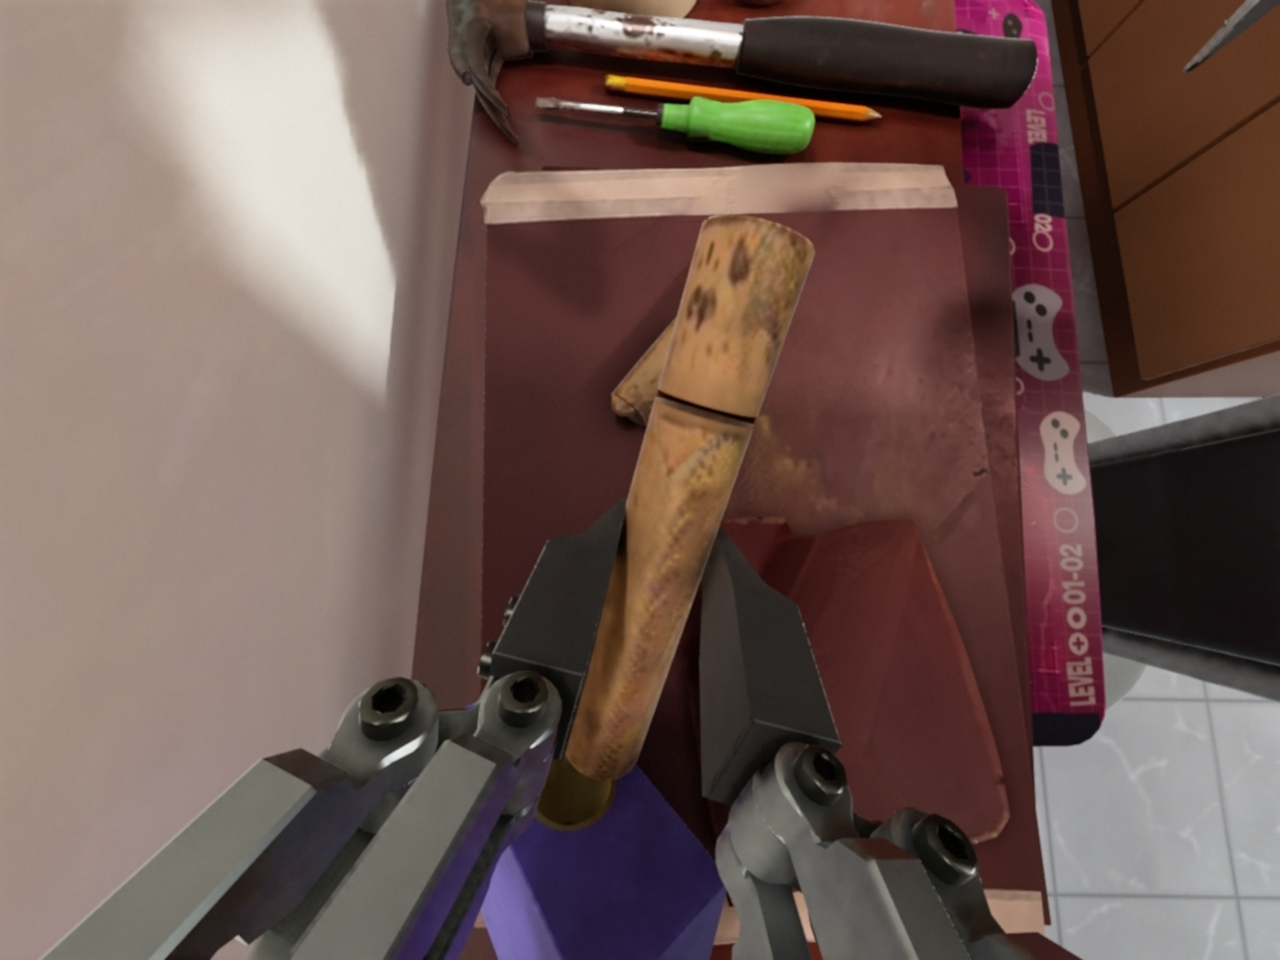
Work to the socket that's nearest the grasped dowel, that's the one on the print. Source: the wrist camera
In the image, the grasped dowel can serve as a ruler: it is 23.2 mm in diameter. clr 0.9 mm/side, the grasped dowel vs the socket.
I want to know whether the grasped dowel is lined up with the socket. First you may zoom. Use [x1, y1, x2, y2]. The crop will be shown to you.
[310, 490, 780, 960]
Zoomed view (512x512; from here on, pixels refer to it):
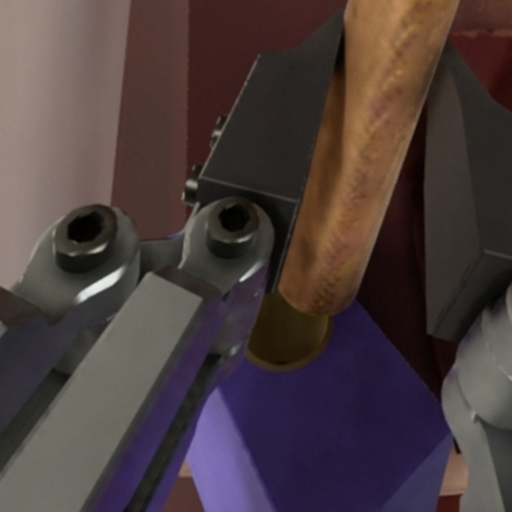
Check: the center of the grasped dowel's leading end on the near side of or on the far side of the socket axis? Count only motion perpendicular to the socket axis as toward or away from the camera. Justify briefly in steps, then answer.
Leading end at [317, 276], socket at [284, 318]
Gap along the axis ≈ 18.0 mm
Pushed straight in, it lands at [311, 324]
Its miss has a component of 4.8 px to the near side
Scale that way ≈ 3.41 px/mm
Offset = 4.8 / 3.41 = 1.4 mm
Answer: near side
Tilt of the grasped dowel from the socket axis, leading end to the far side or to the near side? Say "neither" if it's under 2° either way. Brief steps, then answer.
Leading end at [317, 276]
50 mm back along its center line: [363, 125]
If it were straight, that would be at [334, 118]
The difference has a component of 3.0 px to the near side
At about 2.32 px/mm, that's 3.0 / 2.32 = 1.3 mm
Its back end leans asin(1.3 / 50) = 1° that way, so its leading end points to the far side
Answer: neither
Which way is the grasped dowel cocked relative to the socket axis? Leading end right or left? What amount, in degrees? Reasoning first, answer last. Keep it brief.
Leading end at [317, 276]
50 mm back along its center line: [363, 125]
If it were straight, that would be at [334, 118]
The difference has a component of 29.6 px right
At about 4.08 px/mm, that's 29.6 / 4.08 = 7.3 mm
Its back end leans asin(7.3 / 50) = 8° that way, so its leading end points left
Answer: left, 8°
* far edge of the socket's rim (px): [289, 279]
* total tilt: 8°
